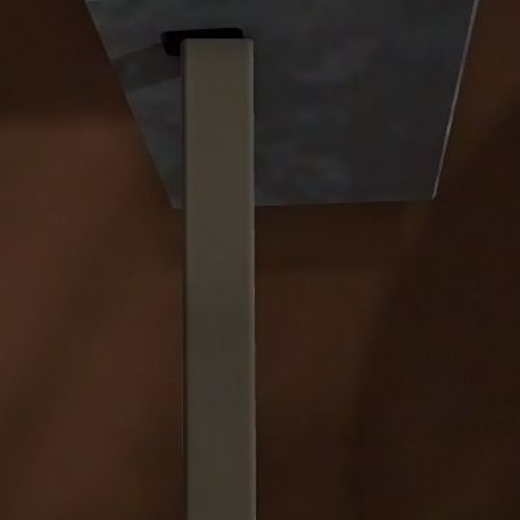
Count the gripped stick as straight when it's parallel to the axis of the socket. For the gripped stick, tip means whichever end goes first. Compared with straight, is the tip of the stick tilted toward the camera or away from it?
The tip is tilted 7° away from the camera.
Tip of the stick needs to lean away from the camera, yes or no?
No
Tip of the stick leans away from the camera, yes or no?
Yes
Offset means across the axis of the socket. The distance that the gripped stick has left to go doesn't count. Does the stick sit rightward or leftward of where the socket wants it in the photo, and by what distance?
Rightward, 0.9 mm
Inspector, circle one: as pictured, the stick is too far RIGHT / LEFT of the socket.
Right
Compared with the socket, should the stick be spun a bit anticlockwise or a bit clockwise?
anticlockwise
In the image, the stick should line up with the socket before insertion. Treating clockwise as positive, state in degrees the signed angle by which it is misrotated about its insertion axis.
+8°
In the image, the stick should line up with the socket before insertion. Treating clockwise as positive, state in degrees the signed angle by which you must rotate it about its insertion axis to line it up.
-8°
